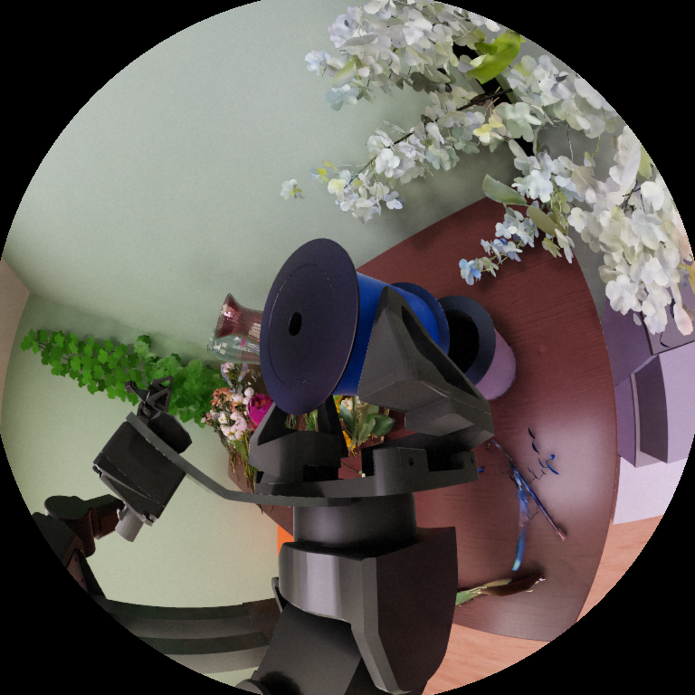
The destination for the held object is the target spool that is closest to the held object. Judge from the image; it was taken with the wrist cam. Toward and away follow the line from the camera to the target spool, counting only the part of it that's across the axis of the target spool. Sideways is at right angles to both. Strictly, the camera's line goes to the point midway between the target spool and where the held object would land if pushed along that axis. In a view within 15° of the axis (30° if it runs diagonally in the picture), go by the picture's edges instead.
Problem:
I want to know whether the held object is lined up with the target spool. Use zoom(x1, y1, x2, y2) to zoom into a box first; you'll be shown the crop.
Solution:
zoom(240, 180, 540, 480)
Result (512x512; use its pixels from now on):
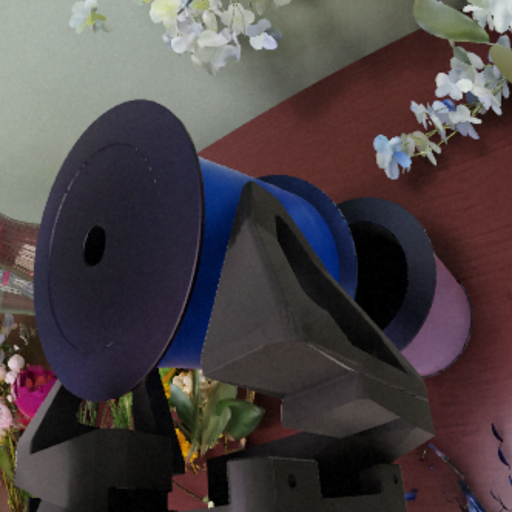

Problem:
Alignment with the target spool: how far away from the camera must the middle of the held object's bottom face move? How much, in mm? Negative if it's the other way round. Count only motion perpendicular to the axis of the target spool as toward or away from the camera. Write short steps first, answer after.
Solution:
Leading end at (260, 278), target spool at (350, 281)
Gap along the axis ≈ 34.7 mm
Pushed straight on, it lands at (303, 296)
Its miss has a component of 36.2 px away from the camera
Scale that way ≈ 1.63 px/mm
Offset = 36.2 / 1.63 = 22.2 mm
=> -22.2

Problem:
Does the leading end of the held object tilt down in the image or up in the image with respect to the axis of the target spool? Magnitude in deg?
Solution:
Up, 6°

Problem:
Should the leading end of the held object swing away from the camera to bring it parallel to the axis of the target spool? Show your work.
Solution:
If it were straight, the held object would be seen about 44° from end-on
It's seen about 38° from end-on
Its rear end leans 44 - 38 = 6° towards the camera, so its leading end points away from the camera
=> No

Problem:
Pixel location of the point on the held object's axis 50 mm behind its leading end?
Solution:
(178, 262)

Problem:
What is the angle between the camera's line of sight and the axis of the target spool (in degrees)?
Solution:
33°

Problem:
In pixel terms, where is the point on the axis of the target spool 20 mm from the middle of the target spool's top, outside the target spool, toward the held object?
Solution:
(328, 269)

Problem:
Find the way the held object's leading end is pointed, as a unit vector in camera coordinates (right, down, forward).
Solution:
[0.73, 0.11, 0.67]

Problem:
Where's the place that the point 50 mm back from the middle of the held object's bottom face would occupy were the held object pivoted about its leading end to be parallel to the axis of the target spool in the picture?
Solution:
(174, 244)

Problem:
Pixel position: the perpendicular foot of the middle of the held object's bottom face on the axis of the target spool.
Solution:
(310, 259)
